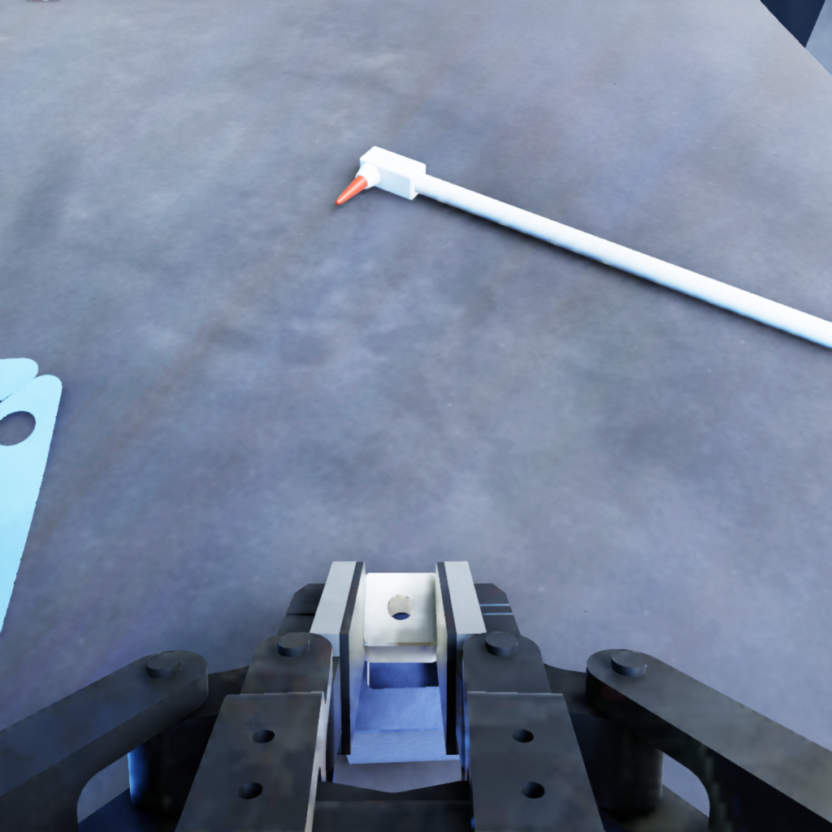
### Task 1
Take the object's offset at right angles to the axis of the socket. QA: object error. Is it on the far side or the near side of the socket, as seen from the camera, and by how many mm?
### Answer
Far side, 2.9 mm
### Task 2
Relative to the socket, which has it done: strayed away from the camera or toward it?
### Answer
away
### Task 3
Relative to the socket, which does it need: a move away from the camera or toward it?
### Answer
toward
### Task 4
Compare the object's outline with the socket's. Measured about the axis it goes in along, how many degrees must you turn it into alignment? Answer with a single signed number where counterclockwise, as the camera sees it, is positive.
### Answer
+2 degrees
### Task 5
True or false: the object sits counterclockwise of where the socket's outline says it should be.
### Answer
False.
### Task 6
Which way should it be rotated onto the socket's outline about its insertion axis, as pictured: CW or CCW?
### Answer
CCW
